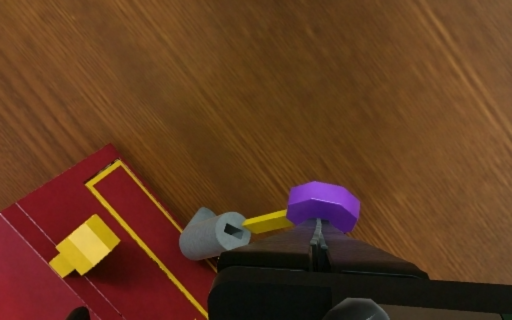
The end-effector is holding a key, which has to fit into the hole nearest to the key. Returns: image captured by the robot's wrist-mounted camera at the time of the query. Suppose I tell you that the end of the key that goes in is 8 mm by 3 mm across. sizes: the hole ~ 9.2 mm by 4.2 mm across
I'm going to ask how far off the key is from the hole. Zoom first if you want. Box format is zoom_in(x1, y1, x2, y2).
zoom_in(200, 170, 300, 270)
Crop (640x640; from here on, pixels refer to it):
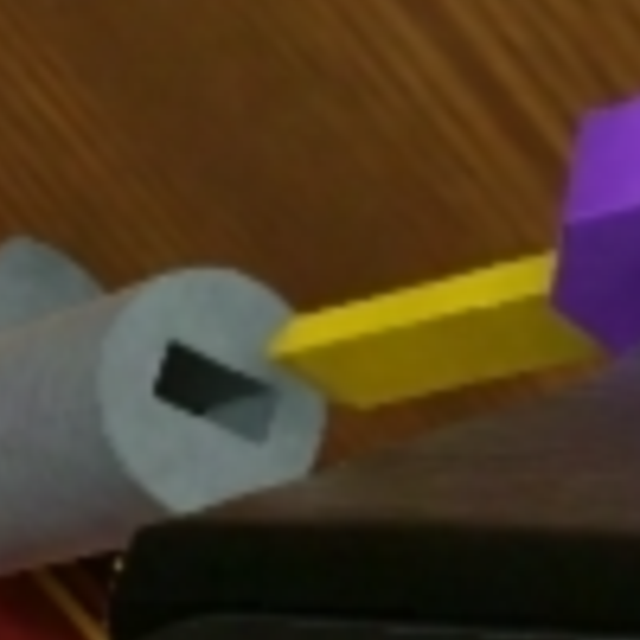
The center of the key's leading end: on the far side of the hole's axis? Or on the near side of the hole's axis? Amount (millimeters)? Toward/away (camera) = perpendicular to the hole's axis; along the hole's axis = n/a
Far side, 5.5 mm
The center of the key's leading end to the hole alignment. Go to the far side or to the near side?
Near side
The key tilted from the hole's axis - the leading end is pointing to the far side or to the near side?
Near side
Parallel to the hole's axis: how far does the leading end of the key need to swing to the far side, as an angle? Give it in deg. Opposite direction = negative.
14
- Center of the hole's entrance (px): [217, 393]
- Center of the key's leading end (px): [298, 370]
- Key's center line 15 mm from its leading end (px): [462, 331]
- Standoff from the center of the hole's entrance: 1.9 mm
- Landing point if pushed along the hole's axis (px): [284, 375]
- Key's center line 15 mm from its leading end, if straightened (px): [419, 335]
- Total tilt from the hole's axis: 14 degrees
